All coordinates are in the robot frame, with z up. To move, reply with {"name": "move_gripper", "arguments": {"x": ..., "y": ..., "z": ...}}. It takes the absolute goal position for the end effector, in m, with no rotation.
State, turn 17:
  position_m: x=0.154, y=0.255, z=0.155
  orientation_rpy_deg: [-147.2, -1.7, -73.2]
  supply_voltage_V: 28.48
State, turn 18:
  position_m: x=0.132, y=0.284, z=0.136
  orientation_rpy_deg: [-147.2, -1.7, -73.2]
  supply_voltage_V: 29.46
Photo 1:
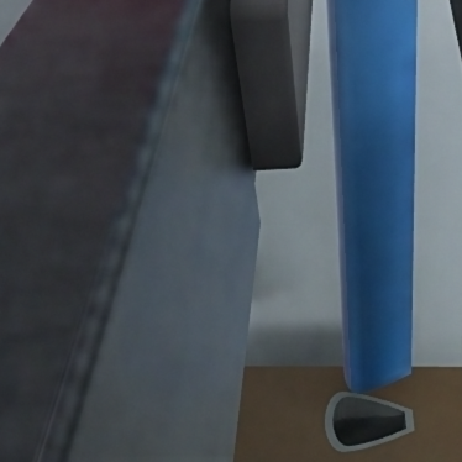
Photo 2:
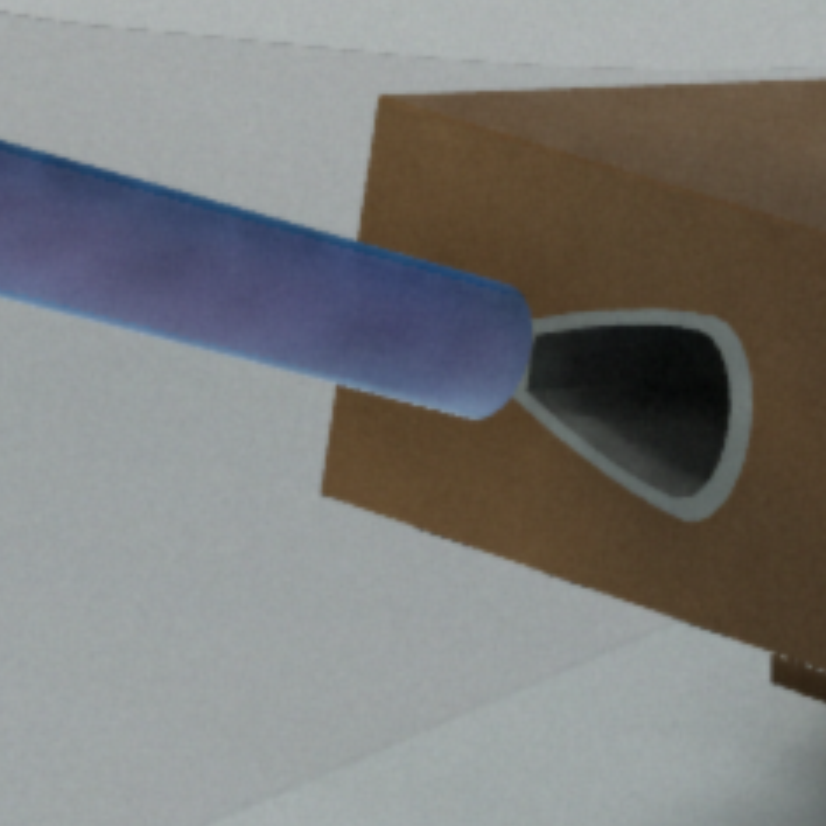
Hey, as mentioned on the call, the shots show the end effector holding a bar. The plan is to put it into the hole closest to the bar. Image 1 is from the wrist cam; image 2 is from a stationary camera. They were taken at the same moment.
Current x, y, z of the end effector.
x=0.132, y=0.284, z=0.136
